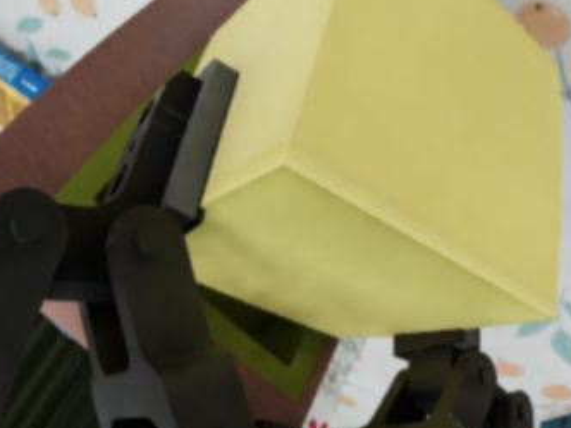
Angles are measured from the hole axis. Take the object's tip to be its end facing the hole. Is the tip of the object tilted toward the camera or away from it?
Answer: away

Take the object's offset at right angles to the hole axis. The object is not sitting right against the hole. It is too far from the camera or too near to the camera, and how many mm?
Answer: Too near to the camera, by 4.0 mm.

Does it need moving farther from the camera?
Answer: Yes.

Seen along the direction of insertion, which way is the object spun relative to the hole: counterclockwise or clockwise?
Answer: It's spun counterclockwise.
